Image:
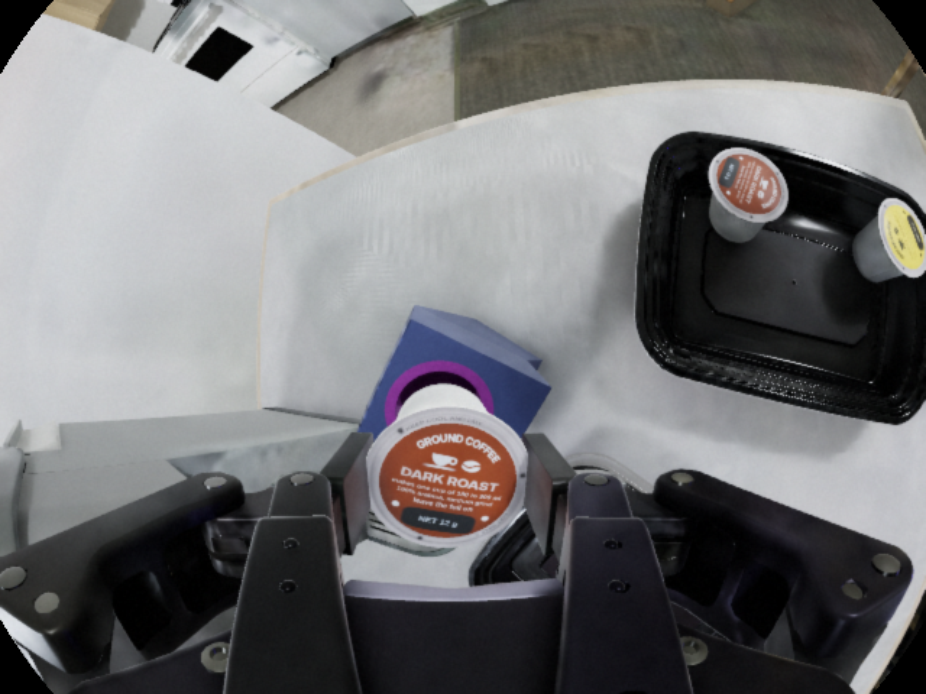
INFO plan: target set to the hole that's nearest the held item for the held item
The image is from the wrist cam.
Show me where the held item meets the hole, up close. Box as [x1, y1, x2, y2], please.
[300, 280, 560, 540]
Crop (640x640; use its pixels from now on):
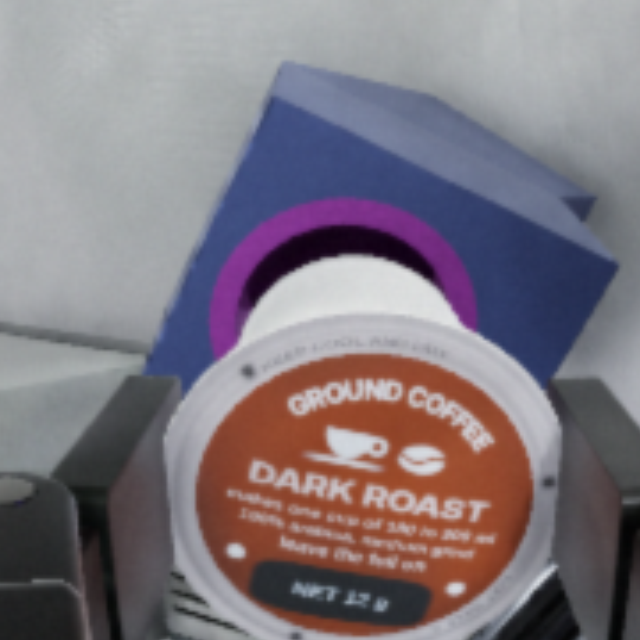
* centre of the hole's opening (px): (343, 328)
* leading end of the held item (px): (352, 361)
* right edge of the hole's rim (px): (451, 318)
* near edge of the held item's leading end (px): (343, 253)
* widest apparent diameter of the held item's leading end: 224 px
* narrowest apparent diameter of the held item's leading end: 205 px
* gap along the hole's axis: 27.1 mm
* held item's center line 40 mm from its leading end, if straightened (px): (366, 500)
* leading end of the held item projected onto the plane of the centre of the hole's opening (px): (346, 298)
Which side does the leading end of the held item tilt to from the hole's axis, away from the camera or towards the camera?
away
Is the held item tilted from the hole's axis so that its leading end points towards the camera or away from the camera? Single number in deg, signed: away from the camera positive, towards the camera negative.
3
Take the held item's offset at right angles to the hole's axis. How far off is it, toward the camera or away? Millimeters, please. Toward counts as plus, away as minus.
+6.1 mm
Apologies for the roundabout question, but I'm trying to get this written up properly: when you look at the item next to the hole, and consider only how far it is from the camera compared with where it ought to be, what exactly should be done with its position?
Move it farther from the camera
